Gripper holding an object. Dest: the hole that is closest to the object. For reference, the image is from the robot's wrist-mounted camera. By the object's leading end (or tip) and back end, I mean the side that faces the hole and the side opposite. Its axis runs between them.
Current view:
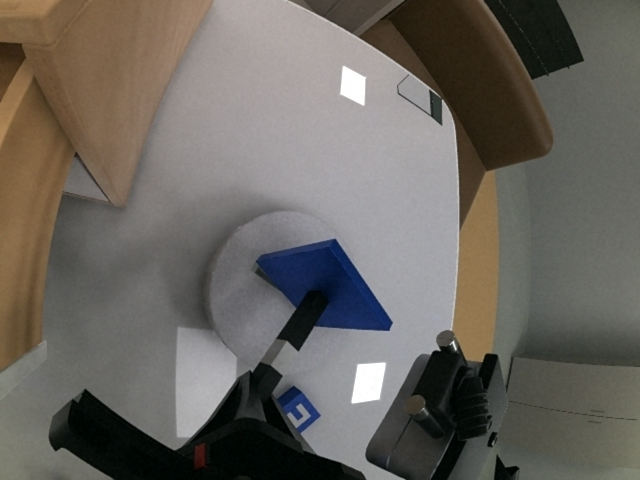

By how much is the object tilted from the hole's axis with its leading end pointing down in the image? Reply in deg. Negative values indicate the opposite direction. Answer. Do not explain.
7

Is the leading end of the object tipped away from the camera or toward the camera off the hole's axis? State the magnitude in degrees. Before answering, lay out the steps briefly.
If it were straight, the object would be seen about 25° from end-on
It's seen about 38° from end-on
Its back end leans 38 - 25 = 13° away from the camera, so its leading end points toward the camera
=> Toward, 13°

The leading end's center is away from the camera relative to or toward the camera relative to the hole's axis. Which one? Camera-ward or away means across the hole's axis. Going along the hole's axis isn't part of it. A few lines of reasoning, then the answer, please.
Leading end at (288, 293), hole at (294, 294)
Gap along the axis ≈ 6.9 mm
Pushed straight in, it lands at (284, 292)
Its miss has a component of 9.9 px toward the camera
Scale that way ≈ 1.1 px/mm
Offset = 9.9 / 1.1 = 9.0 mm
=> Toward

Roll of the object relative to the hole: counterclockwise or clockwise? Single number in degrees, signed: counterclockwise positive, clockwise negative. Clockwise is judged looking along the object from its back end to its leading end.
-11
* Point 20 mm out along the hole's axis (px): (305, 296)
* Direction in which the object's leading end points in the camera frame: [-0.69, 0.16, 0.70]
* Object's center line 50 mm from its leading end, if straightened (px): (321, 298)
